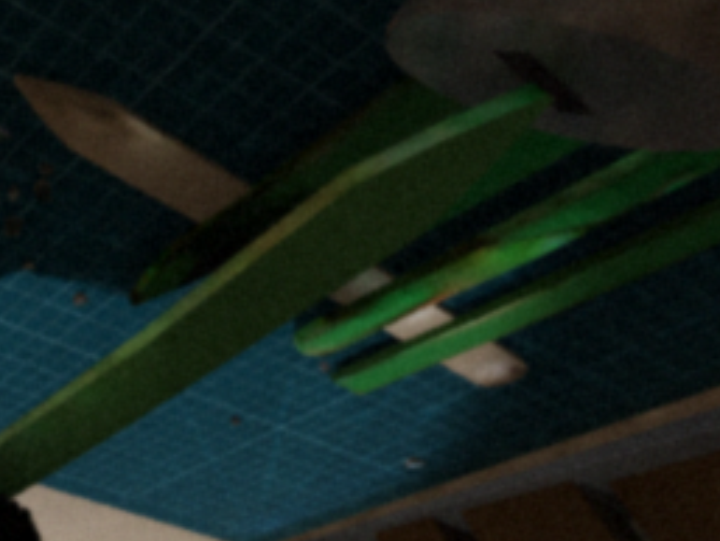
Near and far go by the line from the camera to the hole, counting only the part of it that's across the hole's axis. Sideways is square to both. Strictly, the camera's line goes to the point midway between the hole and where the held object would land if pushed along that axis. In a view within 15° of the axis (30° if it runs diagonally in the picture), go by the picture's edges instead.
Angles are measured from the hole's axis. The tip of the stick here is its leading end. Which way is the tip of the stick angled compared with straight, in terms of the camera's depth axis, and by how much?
Toward the camera, 15°
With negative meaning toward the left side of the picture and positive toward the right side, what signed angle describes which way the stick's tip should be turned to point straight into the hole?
-22°
